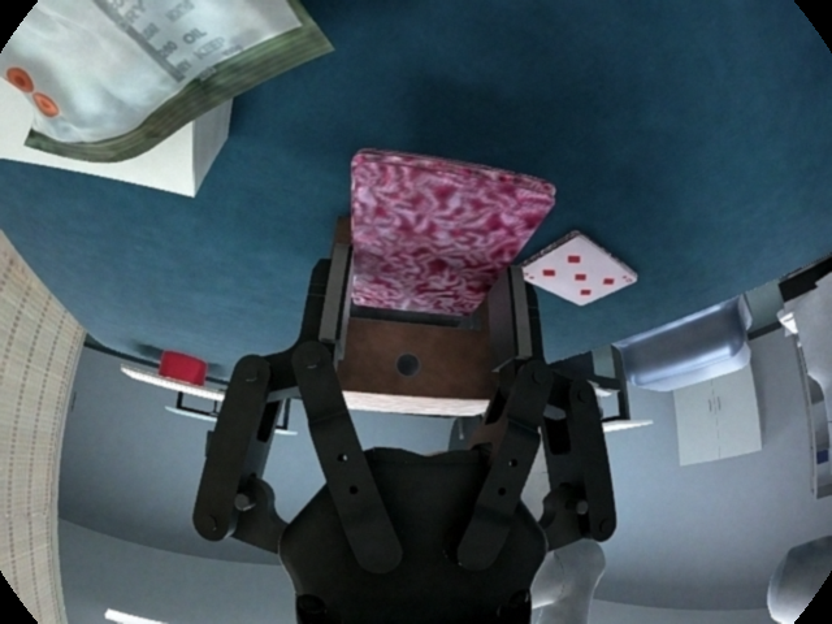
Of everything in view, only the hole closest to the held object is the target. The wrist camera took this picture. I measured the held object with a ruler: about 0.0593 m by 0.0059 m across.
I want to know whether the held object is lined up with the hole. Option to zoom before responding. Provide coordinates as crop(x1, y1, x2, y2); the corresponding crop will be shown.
crop(210, 130, 500, 420)
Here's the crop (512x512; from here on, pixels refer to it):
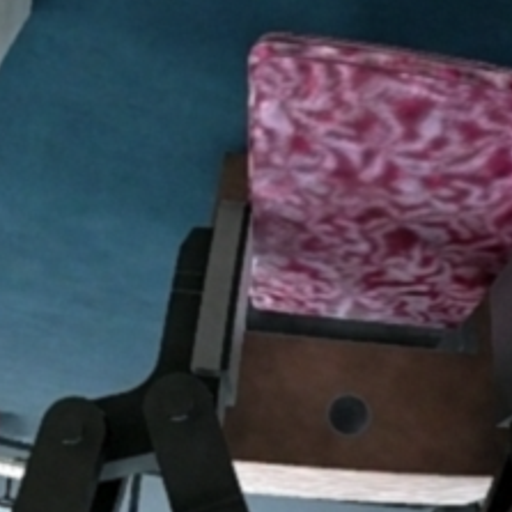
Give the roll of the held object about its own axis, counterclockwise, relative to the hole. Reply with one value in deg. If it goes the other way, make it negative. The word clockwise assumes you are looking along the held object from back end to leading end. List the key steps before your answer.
Across its leading end, its midline runs from (256, 300) to (455, 320)
Matched to the hole, that would run from (256, 300) to (455, 319)
So it's rolled about 0°
Answer: 0
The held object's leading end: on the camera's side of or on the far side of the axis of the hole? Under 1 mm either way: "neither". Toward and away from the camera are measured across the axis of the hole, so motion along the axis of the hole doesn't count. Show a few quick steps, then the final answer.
Leading end at (357, 310), hole at (353, 323)
Gap along the axis ≈ 2.9 mm
Pushed straight in, it lands at (356, 314)
Its miss has a component of 9.3 px away from the camera
Scale that way ≈ 3.27 px/mm
Offset = 9.3 / 3.27 = 2.8 mm
Answer: far side
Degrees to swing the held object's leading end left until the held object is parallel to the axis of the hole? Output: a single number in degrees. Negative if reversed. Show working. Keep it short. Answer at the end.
Leading end at (357, 310)
50 mm back along its center line: (394, 205)
If it were straight, that would be at (397, 205)
The difference has a component of 3.2 px left
At about 5.01 px/mm, that's 3.2 / 5.01 = 0.6 mm
Its back end leans asin(0.6 / 50) = 1° that way, so its leading end points right
Answer: 1
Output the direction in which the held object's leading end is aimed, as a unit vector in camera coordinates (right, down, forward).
[-0.15, 0.40, 0.90]
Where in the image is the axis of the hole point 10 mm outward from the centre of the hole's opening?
(358, 308)
